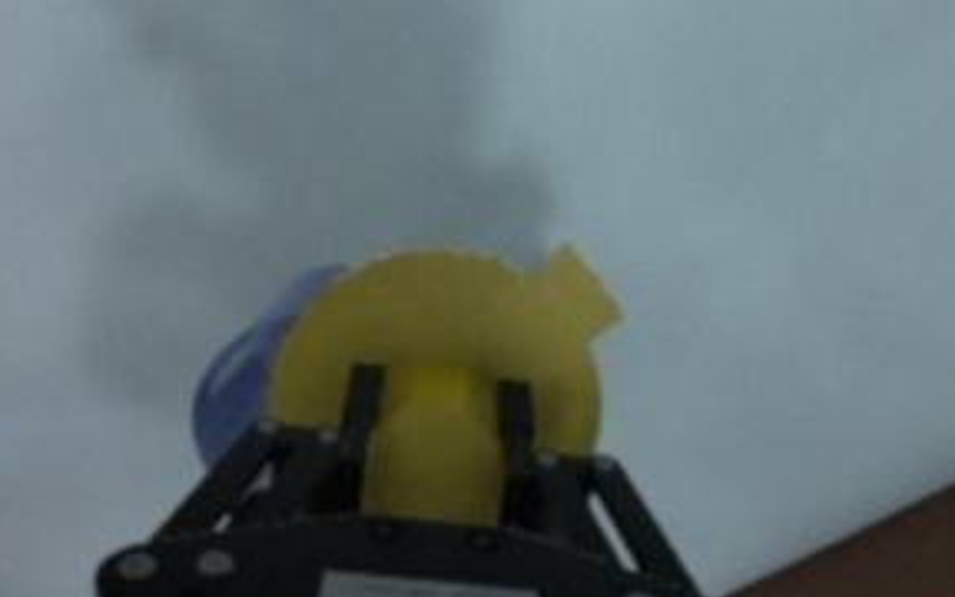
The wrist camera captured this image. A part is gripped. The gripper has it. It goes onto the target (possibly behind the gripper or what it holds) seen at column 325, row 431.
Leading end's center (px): (436, 392)
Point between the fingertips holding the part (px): (437, 405)
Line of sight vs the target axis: 34°
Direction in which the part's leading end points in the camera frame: [-0.04, -0.27, 0.96]
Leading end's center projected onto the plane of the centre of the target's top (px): (440, 330)
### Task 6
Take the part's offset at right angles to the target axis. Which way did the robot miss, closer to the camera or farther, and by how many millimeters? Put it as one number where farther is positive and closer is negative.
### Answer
-33.5 mm
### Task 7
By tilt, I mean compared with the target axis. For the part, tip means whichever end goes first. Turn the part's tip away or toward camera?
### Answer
toward
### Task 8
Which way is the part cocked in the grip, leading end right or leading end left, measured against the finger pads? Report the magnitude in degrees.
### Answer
0°
